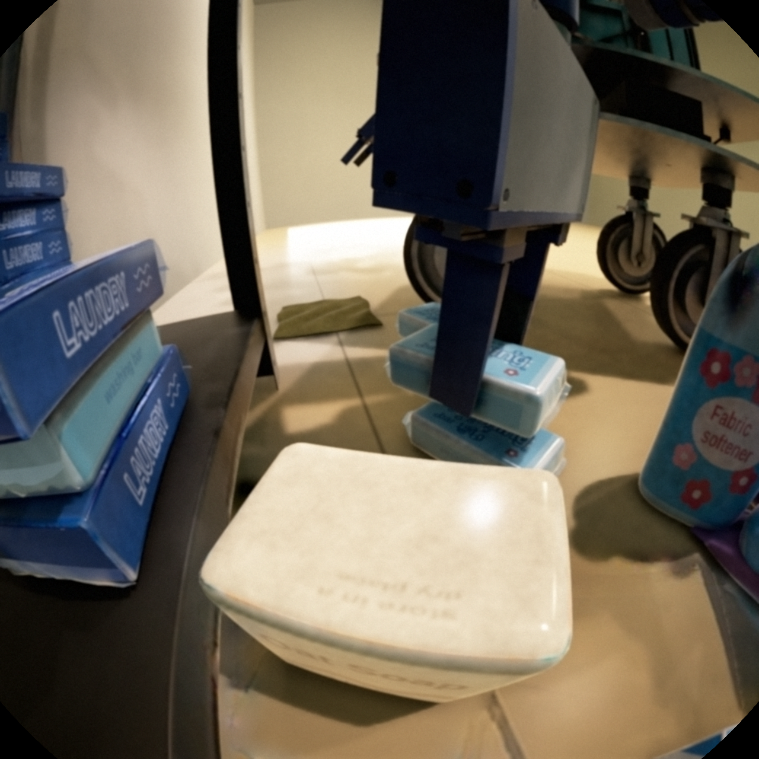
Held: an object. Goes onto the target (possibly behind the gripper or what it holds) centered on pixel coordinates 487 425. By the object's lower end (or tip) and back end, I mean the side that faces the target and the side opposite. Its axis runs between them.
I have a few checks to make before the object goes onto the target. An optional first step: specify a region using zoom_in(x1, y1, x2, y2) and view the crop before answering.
zoom_in(330, 280, 600, 550)
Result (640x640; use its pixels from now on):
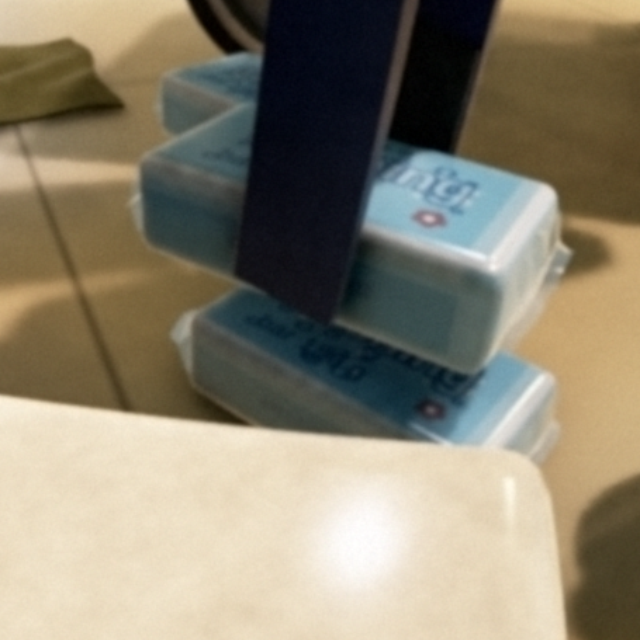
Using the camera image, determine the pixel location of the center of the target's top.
x=373, y=343
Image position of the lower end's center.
x=340, y=266
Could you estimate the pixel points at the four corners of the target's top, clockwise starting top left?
x=190, y=312, x=294, y=250, x=558, y=373, x=478, y=472
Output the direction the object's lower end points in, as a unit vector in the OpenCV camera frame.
[0.06, 0.87, 0.50]
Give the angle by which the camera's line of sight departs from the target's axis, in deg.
53
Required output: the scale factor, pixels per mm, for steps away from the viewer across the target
2.2
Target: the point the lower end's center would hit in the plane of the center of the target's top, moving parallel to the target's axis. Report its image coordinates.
x=332, y=337
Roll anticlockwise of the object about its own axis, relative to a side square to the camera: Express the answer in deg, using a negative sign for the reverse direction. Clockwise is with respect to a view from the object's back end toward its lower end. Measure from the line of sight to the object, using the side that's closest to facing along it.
-25
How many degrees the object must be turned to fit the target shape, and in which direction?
7° clockwise
